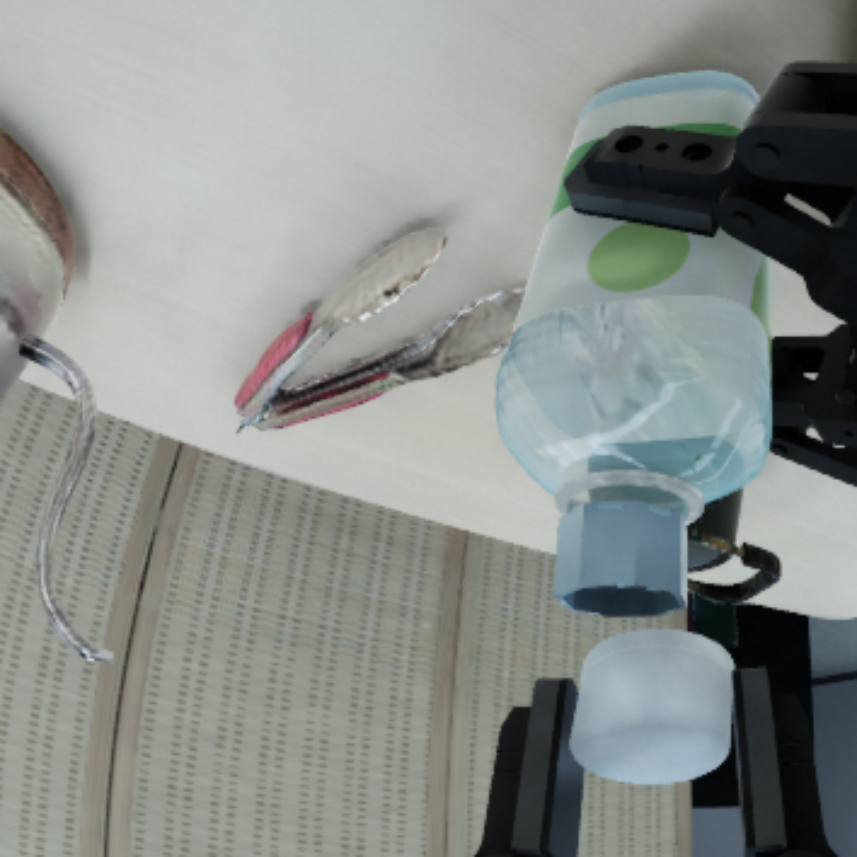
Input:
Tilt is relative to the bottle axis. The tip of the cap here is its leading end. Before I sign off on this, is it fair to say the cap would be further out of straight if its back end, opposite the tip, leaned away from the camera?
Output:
No

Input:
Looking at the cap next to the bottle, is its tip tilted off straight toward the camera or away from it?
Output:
Its tip is tilted off away from the camera.

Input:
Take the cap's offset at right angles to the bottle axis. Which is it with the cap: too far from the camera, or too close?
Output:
Too far from the camera, 11 mm.

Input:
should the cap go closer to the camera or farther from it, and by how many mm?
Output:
closer to the camera, 11 mm

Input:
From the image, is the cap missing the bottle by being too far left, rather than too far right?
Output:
No

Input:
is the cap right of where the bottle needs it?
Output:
yes
